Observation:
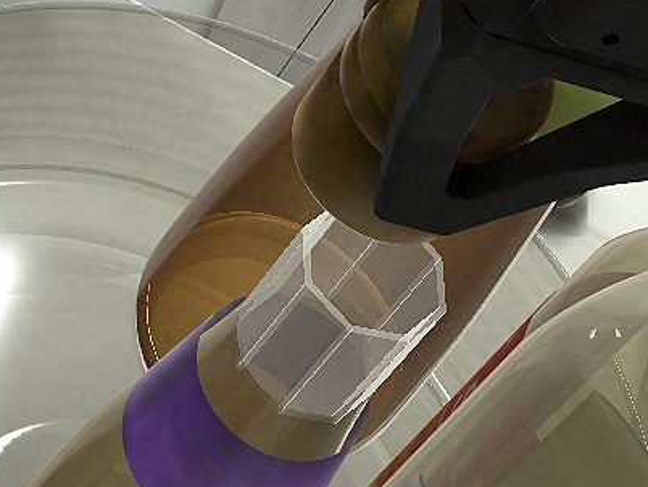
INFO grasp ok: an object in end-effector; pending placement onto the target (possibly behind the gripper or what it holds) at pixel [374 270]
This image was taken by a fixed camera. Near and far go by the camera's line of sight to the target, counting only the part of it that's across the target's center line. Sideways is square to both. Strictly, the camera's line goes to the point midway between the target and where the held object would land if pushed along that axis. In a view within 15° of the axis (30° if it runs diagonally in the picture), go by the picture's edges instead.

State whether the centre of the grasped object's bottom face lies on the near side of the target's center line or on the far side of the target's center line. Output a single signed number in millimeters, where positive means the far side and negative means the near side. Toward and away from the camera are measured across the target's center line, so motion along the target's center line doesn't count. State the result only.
12.9
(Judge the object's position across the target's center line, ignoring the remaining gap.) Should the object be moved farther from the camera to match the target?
No
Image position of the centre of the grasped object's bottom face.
(380, 161)
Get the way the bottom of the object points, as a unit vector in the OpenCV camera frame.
[-0.41, 0.46, 0.79]
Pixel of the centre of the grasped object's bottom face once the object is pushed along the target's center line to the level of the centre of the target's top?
(360, 185)
